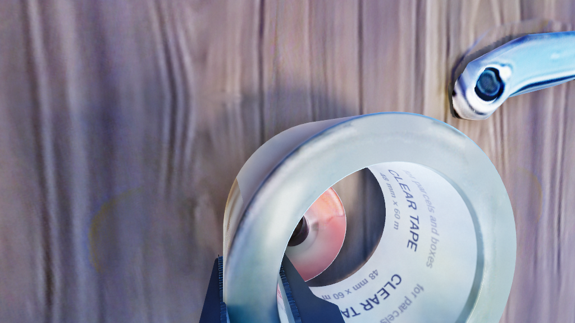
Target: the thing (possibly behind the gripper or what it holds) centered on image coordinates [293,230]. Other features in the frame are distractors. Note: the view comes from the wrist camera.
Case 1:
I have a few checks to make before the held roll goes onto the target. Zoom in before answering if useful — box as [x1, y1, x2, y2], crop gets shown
[170, 3, 490, 323]
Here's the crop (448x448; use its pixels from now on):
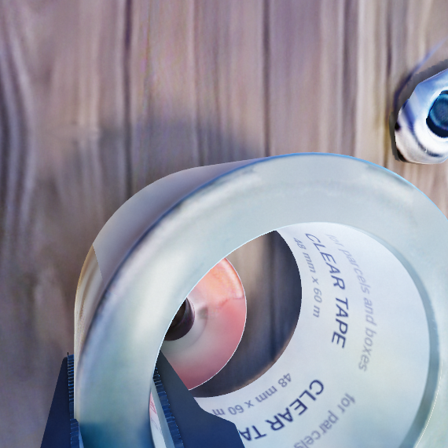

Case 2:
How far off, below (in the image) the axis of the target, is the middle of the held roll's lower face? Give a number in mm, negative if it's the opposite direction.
-5.3

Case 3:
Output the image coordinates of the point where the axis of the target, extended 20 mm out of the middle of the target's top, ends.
(185,336)

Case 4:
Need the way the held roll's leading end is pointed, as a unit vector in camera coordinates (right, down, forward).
[-0.23, -0.10, 0.97]

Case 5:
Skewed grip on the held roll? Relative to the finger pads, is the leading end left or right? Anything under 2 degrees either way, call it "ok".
ok

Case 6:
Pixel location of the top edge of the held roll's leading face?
(218,165)

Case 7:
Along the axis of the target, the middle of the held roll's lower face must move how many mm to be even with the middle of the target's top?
2.6 mm

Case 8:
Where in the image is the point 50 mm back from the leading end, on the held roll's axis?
(279,358)

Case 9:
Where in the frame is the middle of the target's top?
(172,318)

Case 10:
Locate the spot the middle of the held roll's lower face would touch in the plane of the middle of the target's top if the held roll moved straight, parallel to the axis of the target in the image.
(213,302)

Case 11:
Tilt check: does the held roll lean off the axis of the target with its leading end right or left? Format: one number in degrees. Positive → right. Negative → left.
-0.7

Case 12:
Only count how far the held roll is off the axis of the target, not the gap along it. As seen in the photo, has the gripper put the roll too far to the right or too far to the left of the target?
It has put it too far to the right.

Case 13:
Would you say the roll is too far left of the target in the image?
No

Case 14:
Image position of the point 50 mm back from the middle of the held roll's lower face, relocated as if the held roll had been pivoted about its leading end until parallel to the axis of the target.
(278,356)

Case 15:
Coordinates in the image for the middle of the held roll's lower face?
(215,304)
